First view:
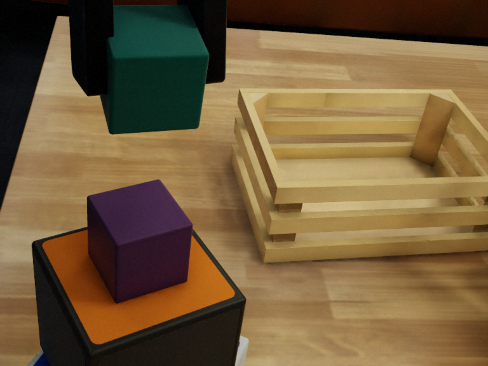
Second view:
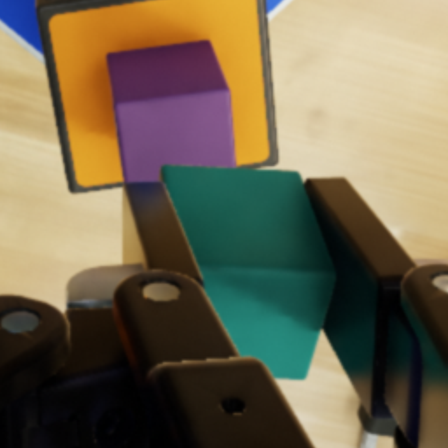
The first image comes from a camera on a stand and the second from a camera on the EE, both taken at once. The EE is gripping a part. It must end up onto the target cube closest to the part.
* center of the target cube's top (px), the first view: (139, 209)
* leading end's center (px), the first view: (146, 105)
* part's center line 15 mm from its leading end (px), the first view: (149, 61)
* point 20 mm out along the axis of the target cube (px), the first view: (141, 156)
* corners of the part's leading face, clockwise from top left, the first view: (95, 81), (179, 77), (199, 130), (109, 136)
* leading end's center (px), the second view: (219, 218)
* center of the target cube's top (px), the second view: (177, 146)
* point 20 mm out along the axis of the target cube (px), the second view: (191, 201)
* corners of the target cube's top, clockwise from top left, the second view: (113, 104), (231, 88), (239, 187), (126, 201)
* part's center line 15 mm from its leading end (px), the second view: (234, 279)
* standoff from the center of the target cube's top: 34 mm
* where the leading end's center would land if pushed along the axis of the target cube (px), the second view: (190, 123)
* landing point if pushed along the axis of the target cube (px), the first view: (142, 196)
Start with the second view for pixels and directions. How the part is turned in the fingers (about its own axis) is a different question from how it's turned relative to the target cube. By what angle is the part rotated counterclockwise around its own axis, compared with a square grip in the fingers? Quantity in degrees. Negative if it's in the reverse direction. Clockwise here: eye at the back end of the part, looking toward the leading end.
-4.9
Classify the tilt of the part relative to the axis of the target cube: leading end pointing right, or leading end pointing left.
right
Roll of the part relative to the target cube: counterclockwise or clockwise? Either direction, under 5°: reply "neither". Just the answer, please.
clockwise
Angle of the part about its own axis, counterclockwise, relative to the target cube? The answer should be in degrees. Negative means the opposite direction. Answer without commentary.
-12.0
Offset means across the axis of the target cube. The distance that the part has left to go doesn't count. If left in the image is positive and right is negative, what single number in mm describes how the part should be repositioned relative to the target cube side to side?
+4 mm
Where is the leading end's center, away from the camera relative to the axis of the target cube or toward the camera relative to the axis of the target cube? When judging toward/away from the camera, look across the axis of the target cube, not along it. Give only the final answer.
toward
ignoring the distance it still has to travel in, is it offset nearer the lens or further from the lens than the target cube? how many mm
nearer the lens, 5 mm
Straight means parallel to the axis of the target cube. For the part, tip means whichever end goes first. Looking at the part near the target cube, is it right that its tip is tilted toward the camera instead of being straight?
Yes
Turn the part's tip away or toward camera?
away
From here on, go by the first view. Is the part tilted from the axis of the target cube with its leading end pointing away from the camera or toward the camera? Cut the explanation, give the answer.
away
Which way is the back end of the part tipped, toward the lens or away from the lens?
Toward the lens
